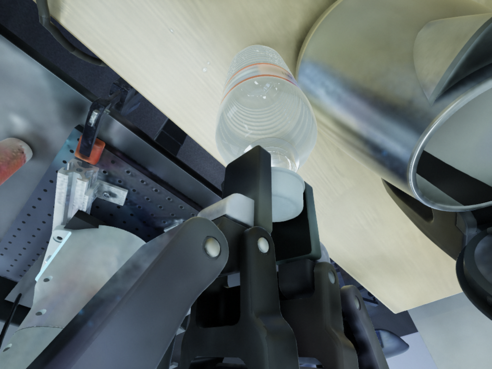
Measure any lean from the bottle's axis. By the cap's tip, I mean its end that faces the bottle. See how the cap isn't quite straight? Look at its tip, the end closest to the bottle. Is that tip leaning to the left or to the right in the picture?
Right

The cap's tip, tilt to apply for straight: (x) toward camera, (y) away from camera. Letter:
y

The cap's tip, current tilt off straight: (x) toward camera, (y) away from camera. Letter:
x

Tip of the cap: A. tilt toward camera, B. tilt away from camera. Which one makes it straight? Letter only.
B
